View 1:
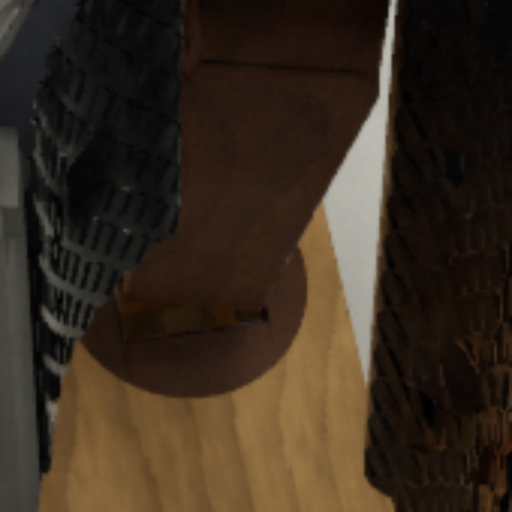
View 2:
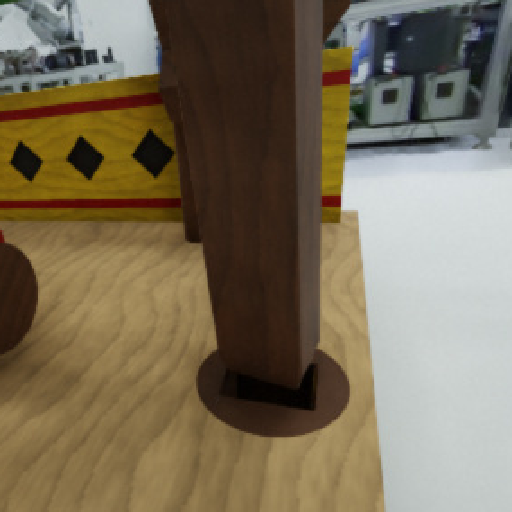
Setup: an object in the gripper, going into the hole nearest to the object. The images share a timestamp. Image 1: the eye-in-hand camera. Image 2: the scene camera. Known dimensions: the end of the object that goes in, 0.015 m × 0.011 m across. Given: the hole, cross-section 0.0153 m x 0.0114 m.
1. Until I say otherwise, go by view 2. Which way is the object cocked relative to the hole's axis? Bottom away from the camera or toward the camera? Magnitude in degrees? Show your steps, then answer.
If it were straight, the object would be seen about 51° from end-on
It's seen about 47° from end-on
Its rear end leans 51 - 47 = 4° toward the camera, so its bottom points away from the camera
Answer: away, 4°

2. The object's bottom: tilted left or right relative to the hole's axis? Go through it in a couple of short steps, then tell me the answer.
Bottom at (270, 365)
50 mm back along its center line: (248, 69)
If it were straight, that would be at (267, 64)
The difference has a component of 18.7 px left
At about 8.06 px/mm, that's 18.7 / 8.06 = 2.3 mm
Its rear end leans asin(2.3 / 50) = 3° that way, so its bottom points right
Answer: right

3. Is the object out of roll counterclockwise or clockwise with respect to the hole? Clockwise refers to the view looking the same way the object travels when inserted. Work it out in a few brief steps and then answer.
Across its bottom, its midline runs from (236, 356) to (306, 375)
Matched to the hole, that would run from (234, 361) to (308, 369)
So it's rolled about 12° clockwise
Answer: clockwise
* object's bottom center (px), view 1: (191, 268)
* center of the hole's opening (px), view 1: (186, 279)
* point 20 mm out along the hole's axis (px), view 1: (211, 206)
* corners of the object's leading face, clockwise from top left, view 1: (133, 223), (253, 233), (249, 314), (127, 305)
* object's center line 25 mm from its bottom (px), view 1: (220, 191)
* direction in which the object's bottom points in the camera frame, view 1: [-0.21, 0.34, 0.92]
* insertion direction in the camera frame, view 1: [-0.23, 0.42, 0.88]
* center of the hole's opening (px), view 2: (269, 378)
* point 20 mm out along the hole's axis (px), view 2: (268, 286)
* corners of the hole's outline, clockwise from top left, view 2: (235, 354), (315, 365), (311, 408), (221, 393)
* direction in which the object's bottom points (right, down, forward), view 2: [0.19, 0.84, 0.51]
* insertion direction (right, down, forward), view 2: [0.12, 0.88, 0.45]
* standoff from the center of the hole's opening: 3.4 mm
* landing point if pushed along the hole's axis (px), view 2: (270, 379)
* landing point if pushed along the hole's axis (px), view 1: (187, 279)
